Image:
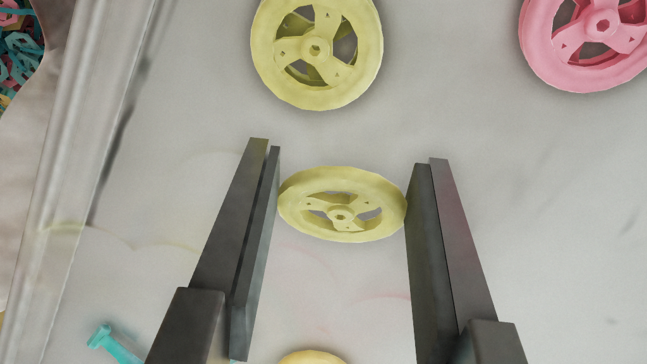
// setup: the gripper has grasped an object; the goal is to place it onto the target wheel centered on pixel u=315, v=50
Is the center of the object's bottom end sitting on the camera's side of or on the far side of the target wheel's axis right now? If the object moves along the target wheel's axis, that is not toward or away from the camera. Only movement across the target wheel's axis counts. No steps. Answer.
far side

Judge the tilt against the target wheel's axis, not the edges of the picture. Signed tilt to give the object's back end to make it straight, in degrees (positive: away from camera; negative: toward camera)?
-26.9°

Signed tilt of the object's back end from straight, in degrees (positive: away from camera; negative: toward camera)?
+26.9°

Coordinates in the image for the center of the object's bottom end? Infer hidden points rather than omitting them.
(342, 198)

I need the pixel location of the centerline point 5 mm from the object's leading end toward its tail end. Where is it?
(340, 217)

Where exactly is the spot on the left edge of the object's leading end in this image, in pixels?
(278, 187)

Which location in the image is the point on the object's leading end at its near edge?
(356, 163)

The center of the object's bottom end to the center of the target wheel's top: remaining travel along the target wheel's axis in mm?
12.4 mm

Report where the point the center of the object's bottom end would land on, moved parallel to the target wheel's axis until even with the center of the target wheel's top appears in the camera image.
(345, 172)
